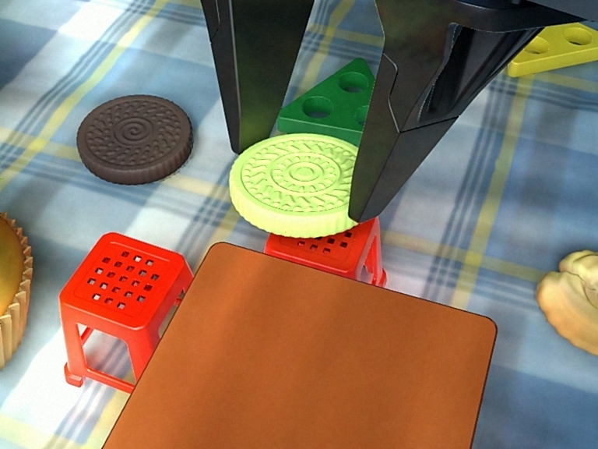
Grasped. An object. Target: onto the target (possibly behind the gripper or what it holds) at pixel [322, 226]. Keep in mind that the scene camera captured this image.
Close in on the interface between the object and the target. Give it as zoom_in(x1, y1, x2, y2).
zoom_in(210, 80, 470, 340)
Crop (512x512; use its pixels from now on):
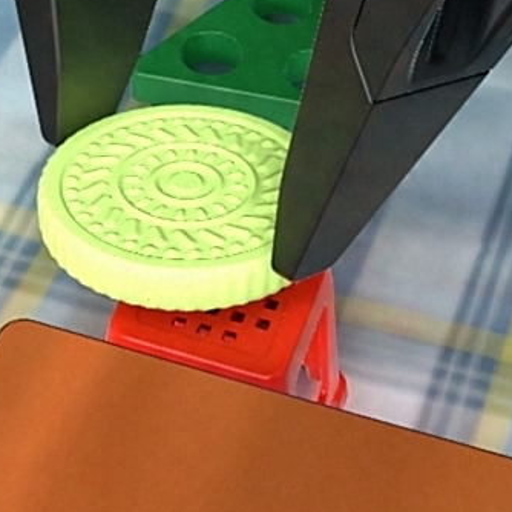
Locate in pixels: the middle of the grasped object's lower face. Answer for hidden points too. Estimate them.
(184, 221)
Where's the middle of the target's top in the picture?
(221, 288)
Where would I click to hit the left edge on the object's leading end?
(38, 216)
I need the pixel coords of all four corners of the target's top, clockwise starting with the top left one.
(165, 200), (337, 245), (283, 386), (99, 332)
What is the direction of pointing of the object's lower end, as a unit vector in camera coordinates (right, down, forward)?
[-0.02, 0.78, 0.62]
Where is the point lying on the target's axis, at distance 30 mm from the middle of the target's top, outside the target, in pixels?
(227, 148)
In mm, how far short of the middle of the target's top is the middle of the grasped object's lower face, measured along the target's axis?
7.5 mm
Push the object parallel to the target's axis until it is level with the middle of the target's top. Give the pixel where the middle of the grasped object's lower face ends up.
(184, 253)
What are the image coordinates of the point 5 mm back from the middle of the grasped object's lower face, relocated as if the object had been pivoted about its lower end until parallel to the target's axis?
(185, 198)
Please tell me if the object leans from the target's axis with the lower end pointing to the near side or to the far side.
near side
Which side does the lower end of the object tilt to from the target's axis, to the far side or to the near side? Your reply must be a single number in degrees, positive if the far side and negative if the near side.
-11.8
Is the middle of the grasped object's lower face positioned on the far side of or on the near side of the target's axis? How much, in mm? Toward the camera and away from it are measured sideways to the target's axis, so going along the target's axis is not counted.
far side, 6.7 mm
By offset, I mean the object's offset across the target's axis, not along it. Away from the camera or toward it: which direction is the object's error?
Away from the camera.
